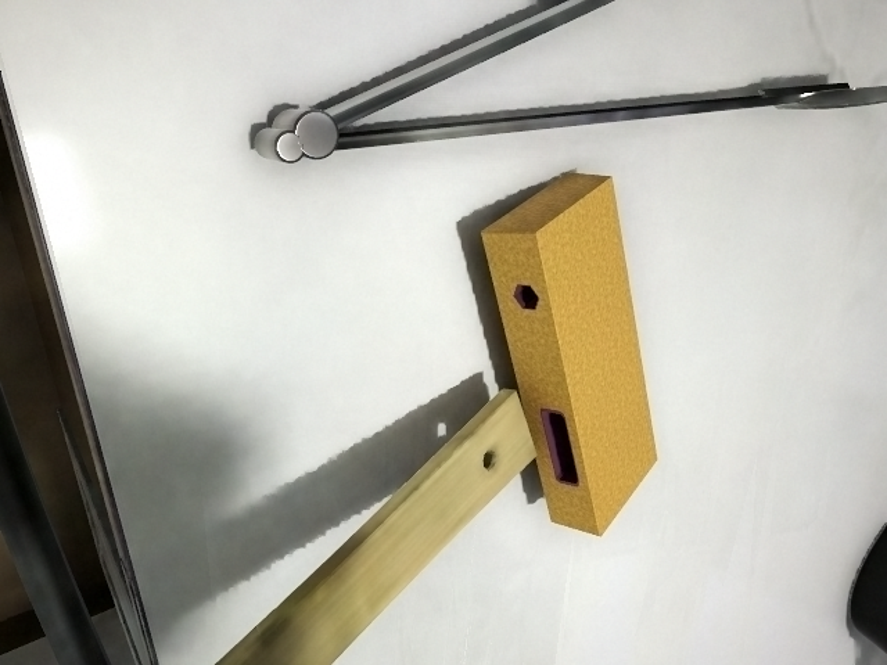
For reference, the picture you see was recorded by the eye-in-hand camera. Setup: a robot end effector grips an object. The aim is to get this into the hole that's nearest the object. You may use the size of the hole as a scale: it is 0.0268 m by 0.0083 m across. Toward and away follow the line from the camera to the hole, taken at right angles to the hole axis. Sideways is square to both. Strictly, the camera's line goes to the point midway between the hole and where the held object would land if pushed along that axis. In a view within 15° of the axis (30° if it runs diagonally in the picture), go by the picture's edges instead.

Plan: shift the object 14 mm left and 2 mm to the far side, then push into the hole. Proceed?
No. That move goes the wrong way. Twist the object 3° clockwise, as seen from its tail end. Shift the object 14 mm right and 2 mm to the far side. Then guide it straight in.
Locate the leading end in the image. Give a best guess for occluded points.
(521, 421)
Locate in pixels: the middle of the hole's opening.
(560, 448)
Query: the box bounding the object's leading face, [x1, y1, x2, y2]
[502, 386, 539, 455]
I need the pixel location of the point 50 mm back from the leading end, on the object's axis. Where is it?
(418, 523)
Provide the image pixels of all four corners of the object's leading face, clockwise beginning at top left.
(502, 386), (519, 388), (539, 455), (522, 452)
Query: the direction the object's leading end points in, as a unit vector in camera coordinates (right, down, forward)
[0.62, -0.48, 0.62]
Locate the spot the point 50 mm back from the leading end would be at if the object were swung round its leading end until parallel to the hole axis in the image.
(421, 523)
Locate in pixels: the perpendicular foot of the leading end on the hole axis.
(552, 457)
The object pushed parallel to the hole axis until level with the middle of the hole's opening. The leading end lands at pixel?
(529, 413)
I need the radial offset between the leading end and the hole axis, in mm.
15 mm
